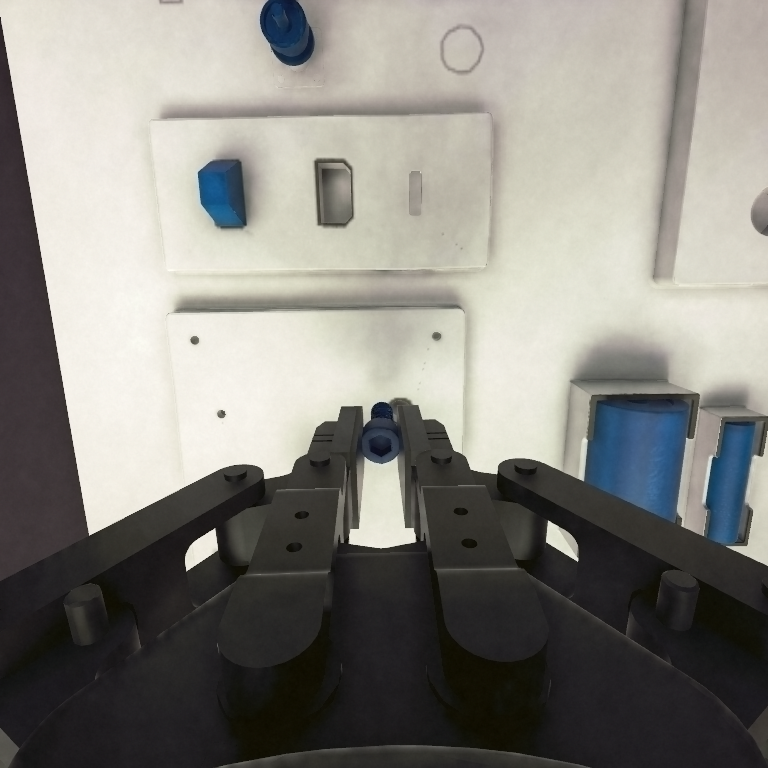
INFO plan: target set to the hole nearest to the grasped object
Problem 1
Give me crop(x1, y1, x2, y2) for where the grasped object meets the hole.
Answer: crop(320, 360, 430, 470)
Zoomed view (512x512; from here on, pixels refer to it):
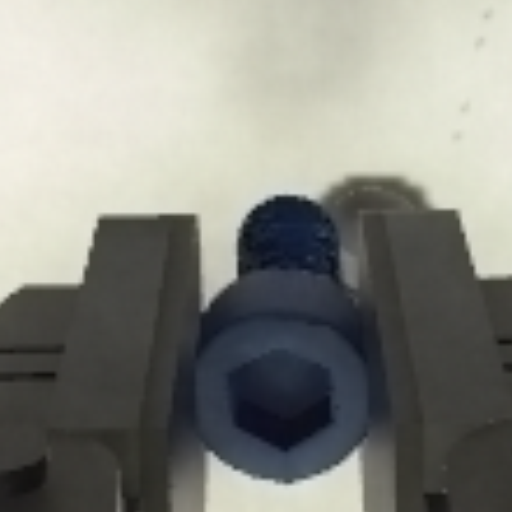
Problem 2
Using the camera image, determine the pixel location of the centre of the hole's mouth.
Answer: [376, 244]
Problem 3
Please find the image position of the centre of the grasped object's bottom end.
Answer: [288, 239]
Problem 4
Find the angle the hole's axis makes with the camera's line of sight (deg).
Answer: 17 degrees
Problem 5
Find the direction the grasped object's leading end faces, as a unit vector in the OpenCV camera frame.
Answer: [0.01, -0.32, 0.95]
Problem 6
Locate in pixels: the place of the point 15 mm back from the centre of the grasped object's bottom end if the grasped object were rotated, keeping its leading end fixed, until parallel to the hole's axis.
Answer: [285, 301]
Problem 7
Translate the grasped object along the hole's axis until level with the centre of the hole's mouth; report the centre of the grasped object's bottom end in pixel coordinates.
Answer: [290, 199]
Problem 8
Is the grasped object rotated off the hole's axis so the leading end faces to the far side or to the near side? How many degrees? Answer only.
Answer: near side, 5 degrees
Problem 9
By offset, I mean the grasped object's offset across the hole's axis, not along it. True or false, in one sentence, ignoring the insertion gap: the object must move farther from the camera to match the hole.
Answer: True, it must move farther from the camera.
